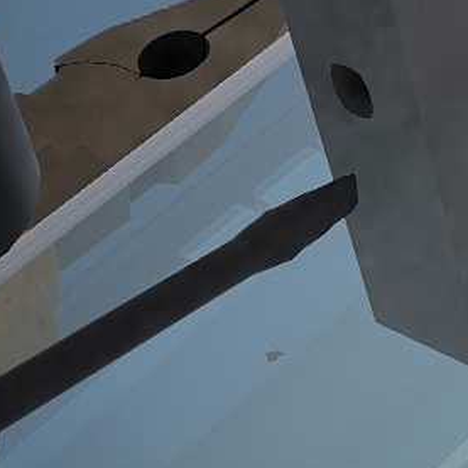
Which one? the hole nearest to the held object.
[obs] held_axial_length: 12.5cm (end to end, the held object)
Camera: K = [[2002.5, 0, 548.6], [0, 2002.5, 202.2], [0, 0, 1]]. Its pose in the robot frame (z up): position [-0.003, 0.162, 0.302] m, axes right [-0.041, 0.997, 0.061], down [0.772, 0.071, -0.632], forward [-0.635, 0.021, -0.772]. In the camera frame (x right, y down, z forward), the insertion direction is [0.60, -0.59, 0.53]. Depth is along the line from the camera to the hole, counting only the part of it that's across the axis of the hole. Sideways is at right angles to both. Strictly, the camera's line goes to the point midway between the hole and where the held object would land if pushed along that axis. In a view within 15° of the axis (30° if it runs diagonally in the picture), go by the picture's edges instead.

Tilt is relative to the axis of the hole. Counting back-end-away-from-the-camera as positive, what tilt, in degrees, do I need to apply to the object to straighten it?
5.8 degrees

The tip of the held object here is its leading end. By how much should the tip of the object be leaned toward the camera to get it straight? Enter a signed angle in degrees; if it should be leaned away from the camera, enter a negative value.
5.8°

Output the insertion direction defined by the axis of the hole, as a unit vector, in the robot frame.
[-0.82, 0.57, 0.00]

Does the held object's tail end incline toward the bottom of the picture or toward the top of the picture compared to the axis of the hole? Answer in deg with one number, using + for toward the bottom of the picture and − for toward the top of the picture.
-9.0

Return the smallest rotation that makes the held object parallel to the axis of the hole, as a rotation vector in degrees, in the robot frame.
[5, 8, 5]

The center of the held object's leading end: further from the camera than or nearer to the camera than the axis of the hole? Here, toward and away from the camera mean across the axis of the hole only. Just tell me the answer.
Further

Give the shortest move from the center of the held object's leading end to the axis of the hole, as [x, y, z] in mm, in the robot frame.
[-2.5, -3.6, 8.3]
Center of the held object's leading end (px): [355, 189]
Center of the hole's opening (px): [352, 91]
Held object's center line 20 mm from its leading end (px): [212, 275]
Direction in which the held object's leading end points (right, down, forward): [0.65, -0.43, 0.62]
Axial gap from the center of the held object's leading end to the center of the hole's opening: 4.7 mm
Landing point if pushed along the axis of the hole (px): [384, 163]
